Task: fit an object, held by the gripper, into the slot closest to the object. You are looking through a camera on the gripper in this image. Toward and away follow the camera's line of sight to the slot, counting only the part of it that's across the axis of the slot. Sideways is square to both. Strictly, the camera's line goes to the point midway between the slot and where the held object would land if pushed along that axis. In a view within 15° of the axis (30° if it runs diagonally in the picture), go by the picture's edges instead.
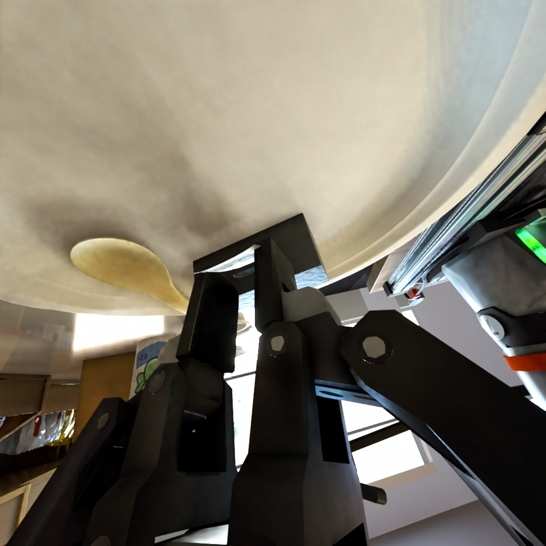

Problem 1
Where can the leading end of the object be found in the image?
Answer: (256,259)
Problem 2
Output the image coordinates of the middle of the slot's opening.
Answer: (256,268)
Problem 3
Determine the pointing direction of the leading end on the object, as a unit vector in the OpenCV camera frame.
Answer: [0.24, -0.08, 0.97]
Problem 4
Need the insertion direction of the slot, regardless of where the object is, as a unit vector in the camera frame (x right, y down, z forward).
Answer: [0.37, 0.32, 0.87]
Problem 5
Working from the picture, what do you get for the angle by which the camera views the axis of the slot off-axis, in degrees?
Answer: 33.5°
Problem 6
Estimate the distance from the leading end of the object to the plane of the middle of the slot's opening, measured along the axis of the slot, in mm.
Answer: 8.1 mm
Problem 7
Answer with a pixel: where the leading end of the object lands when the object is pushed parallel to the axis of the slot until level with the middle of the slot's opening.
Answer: (262,265)
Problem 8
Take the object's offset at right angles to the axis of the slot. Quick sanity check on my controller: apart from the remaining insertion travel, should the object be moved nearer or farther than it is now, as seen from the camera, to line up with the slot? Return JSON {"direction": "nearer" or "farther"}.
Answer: {"direction": "farther"}
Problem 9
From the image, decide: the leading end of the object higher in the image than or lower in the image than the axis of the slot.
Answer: higher
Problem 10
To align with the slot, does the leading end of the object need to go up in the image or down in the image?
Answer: down
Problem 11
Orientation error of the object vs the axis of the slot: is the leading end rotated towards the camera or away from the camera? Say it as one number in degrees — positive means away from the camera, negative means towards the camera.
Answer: 21.0
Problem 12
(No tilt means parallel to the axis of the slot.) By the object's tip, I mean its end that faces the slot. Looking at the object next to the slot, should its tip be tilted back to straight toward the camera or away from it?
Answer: Its tip should be tilted back toward the camera.
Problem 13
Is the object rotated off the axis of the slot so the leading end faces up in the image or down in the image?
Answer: up
